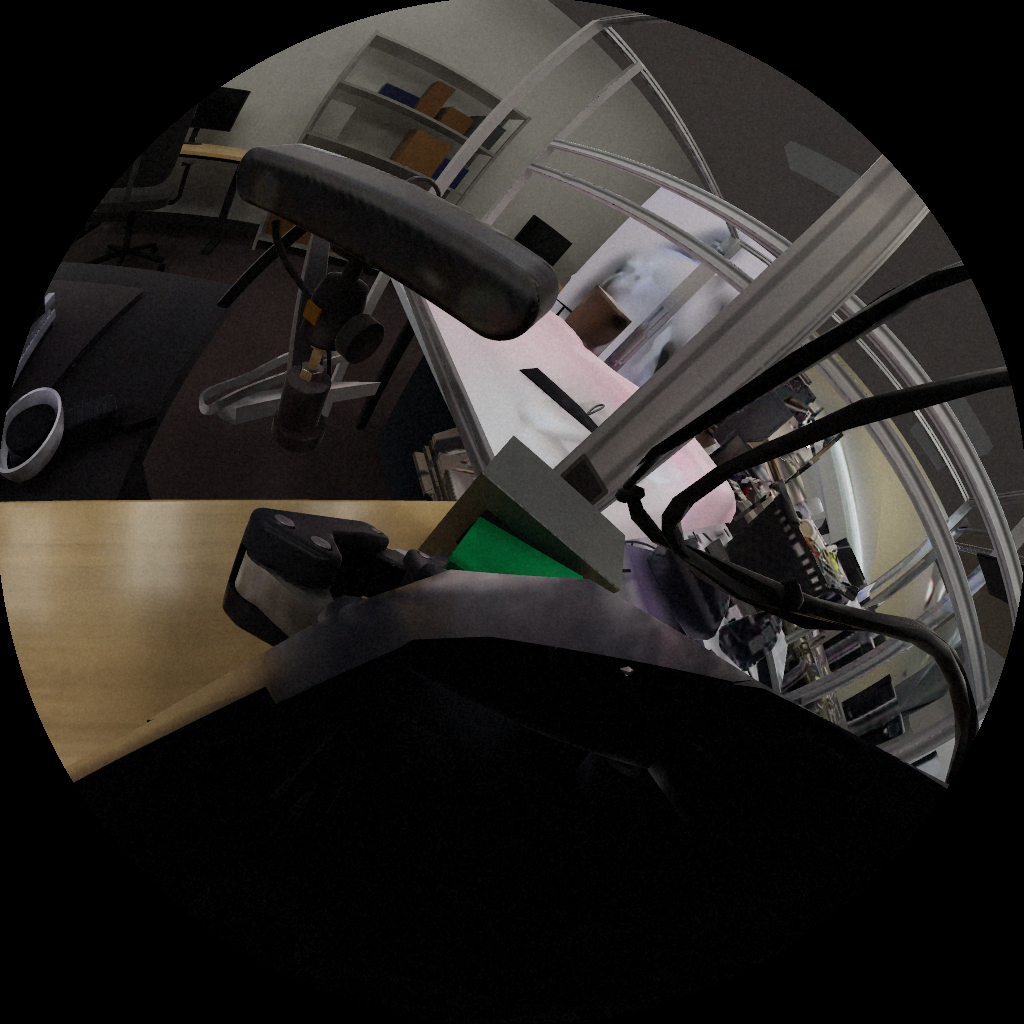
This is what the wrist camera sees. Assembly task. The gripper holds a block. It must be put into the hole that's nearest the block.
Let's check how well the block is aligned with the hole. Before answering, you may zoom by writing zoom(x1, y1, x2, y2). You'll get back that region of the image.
zoom(420, 420, 630, 630)
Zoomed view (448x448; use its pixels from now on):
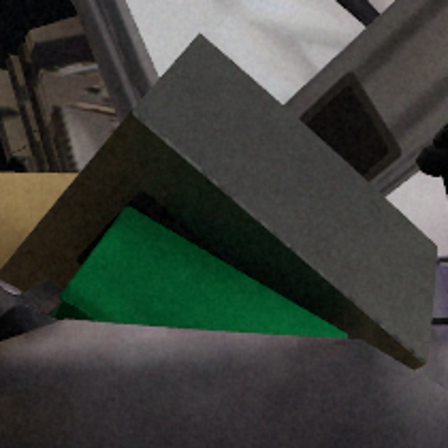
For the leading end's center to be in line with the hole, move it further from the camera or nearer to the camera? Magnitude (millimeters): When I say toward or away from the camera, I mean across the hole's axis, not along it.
Further, 2.2 mm
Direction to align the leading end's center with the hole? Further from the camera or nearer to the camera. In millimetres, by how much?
Further, 2.2 mm
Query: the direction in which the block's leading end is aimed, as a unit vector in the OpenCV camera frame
[0.29, -0.49, 0.82]
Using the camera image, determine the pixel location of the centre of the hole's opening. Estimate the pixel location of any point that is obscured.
(203, 306)
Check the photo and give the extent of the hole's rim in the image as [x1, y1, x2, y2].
[74, 188, 338, 403]
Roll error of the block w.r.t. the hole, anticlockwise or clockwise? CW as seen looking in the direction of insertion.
Anticlockwise
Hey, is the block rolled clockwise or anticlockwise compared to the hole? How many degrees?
Anticlockwise, 12.5°
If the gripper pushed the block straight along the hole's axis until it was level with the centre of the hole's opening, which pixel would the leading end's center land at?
(214, 304)
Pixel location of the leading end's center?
(211, 310)
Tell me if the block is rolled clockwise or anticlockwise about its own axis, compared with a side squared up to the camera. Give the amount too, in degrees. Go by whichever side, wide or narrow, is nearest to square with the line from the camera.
Clockwise, 7.7°
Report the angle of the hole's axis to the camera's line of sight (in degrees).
44.2°
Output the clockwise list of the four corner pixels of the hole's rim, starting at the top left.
(141, 188), (338, 352), (256, 403), (74, 259)
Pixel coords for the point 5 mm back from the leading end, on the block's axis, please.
(206, 322)
